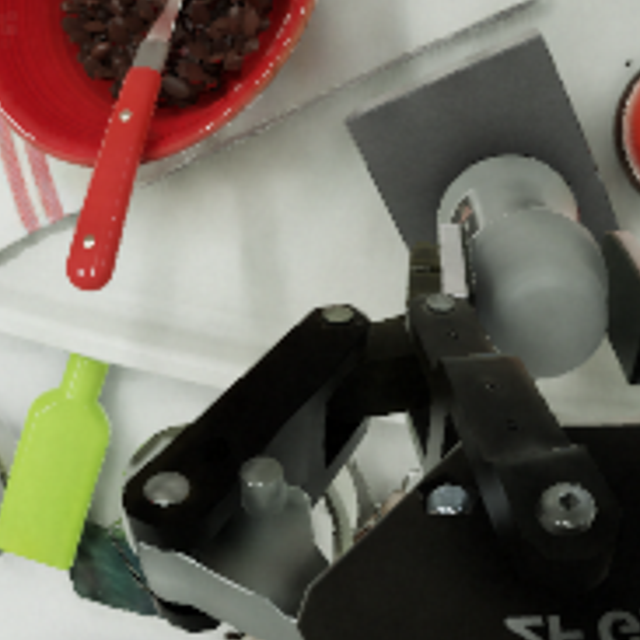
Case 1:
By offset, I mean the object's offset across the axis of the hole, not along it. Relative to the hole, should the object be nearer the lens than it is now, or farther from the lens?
Farther
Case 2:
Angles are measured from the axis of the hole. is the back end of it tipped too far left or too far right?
right
